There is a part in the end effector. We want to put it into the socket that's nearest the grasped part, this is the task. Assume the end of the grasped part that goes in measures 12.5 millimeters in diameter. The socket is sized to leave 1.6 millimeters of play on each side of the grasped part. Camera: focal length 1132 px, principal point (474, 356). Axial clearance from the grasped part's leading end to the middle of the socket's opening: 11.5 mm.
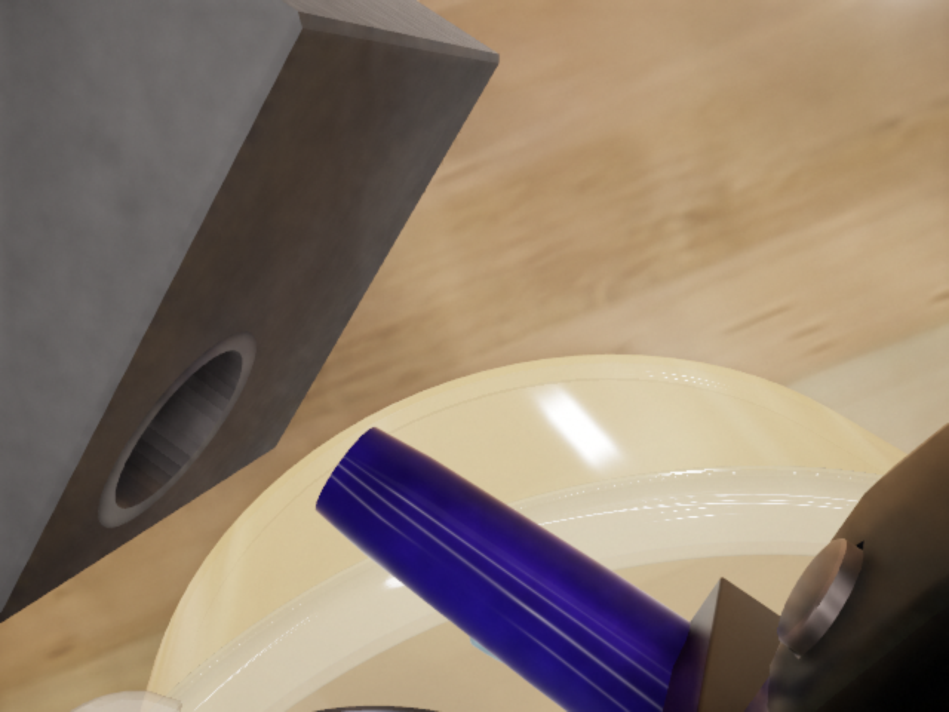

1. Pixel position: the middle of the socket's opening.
(181, 429)

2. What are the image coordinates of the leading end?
(346, 469)

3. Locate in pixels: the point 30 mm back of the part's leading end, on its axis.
(620, 661)

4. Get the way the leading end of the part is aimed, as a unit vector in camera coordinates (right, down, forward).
[-0.82, -0.55, 0.15]

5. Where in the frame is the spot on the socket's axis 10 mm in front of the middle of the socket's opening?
(278, 499)

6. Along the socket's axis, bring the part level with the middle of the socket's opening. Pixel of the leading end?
(246, 398)

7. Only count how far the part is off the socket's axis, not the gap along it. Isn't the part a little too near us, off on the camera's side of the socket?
No

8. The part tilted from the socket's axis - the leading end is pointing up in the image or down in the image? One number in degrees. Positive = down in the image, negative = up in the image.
0

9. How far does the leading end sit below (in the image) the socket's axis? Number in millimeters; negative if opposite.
-5

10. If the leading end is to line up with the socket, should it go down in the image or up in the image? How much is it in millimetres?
Down, 5 mm

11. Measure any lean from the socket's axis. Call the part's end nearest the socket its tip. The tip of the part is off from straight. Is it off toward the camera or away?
away

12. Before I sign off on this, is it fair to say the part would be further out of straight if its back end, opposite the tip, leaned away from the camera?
No

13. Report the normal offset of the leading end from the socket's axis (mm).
12 mm
